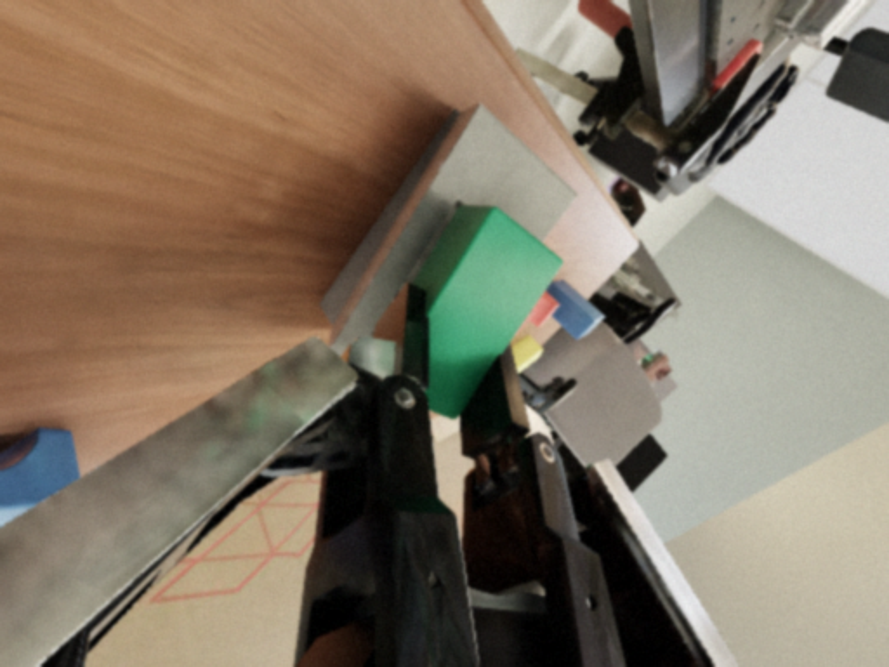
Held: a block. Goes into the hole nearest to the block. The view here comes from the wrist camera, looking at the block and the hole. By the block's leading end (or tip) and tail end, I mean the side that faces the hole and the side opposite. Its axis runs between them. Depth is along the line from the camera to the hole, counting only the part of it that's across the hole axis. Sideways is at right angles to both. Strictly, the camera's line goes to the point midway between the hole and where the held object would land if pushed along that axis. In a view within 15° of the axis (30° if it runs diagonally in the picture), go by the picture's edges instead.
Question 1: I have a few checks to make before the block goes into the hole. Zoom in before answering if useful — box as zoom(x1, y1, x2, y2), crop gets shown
zoom(280, 100, 610, 430)
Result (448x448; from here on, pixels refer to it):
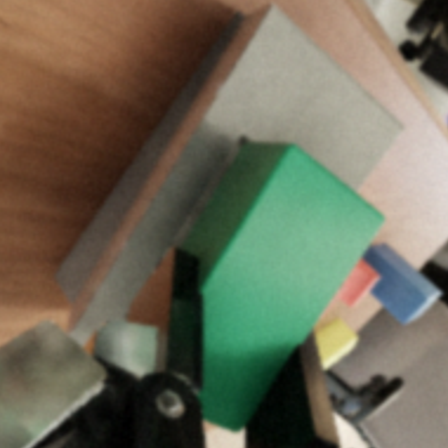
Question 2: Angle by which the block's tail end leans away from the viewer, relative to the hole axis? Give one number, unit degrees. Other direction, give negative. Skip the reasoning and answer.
-3
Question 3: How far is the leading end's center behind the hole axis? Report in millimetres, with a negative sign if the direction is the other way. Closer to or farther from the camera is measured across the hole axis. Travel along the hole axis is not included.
-0.2
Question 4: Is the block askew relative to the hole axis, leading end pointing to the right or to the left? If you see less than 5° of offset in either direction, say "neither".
left
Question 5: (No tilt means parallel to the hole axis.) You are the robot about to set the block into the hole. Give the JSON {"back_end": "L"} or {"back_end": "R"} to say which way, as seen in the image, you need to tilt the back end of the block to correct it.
{"back_end": "L"}
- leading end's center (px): [226, 269]
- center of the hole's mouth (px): [222, 260]
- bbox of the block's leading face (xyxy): [124, 138, 326, 379]
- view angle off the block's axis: 22°
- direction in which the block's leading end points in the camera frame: [-0.27, -0.35, 0.89]
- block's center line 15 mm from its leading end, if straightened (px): [238, 292]
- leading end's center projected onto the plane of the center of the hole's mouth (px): [221, 259]
